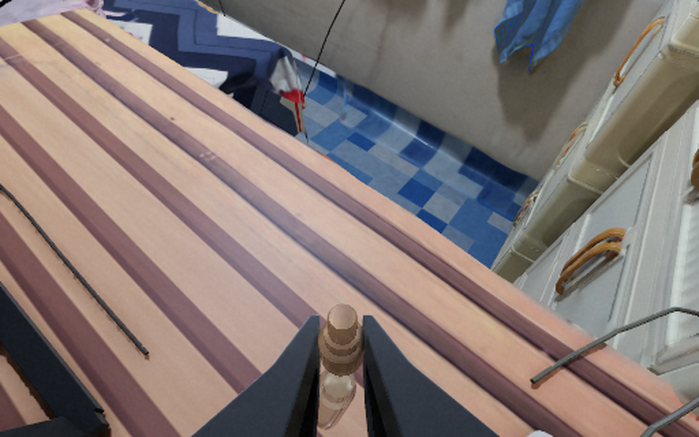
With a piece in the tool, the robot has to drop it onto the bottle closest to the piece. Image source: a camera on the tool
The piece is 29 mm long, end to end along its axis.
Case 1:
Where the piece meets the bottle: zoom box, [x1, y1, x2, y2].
[270, 270, 410, 410]
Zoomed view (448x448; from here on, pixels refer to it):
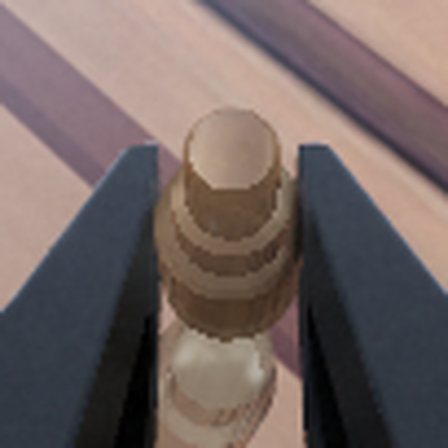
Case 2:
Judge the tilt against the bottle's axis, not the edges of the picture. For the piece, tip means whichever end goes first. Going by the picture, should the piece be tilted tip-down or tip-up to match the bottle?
tip-up
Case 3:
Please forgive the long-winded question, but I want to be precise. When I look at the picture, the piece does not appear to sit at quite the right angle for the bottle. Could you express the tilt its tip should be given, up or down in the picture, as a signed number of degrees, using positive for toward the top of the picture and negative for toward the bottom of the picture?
+2°
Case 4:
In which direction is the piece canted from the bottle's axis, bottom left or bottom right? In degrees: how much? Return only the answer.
right, 5 degrees
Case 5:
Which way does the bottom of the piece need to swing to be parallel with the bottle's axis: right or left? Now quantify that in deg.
left, 5 degrees
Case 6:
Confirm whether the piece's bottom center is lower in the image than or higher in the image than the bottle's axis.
higher
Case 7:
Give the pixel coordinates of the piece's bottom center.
[230, 266]
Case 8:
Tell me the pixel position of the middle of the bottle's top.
[221, 351]
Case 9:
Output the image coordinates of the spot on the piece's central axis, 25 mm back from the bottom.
[231, 168]
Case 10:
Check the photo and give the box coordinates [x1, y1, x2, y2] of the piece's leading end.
[161, 198, 300, 340]
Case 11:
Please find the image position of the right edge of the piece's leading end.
[301, 266]
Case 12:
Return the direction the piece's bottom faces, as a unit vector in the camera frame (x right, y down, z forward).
[-0.02, 0.62, 0.78]
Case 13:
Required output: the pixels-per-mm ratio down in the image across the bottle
10.8
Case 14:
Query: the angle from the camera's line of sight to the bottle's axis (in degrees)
13 degrees
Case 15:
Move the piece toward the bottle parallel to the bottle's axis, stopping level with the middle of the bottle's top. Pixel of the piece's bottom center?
[225, 282]
